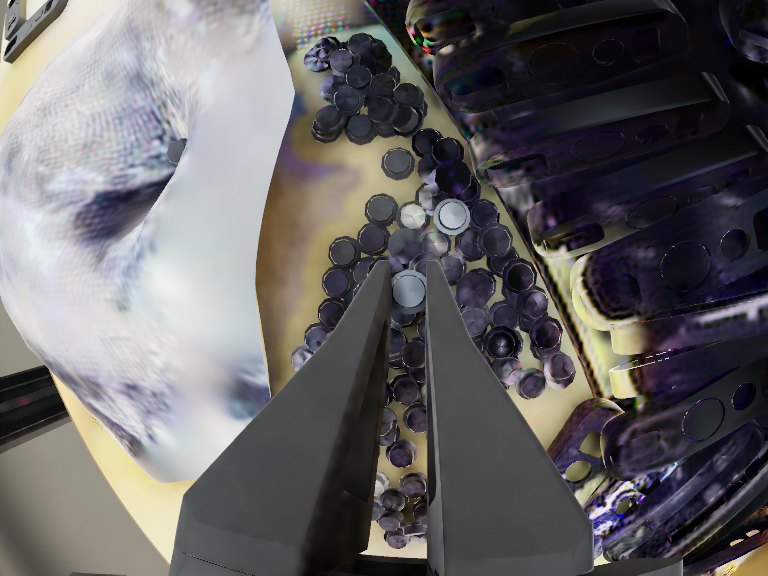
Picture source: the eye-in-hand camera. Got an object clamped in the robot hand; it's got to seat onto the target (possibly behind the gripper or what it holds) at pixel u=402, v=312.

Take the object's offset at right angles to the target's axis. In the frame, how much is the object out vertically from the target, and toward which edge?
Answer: 9 mm, toward the top edge

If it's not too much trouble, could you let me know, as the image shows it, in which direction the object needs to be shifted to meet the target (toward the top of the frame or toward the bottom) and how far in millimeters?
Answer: Toward the bottom of the frame, 9 mm

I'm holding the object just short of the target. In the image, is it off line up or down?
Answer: up

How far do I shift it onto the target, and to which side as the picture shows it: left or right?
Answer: 3 mm to the left

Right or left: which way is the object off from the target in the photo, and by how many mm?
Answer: Right, 3 mm

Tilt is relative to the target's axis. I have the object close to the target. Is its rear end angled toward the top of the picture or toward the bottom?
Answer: Top

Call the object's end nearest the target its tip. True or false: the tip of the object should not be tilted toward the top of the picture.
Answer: False

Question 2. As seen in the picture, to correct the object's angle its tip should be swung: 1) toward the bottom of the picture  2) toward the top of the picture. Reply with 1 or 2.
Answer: 2
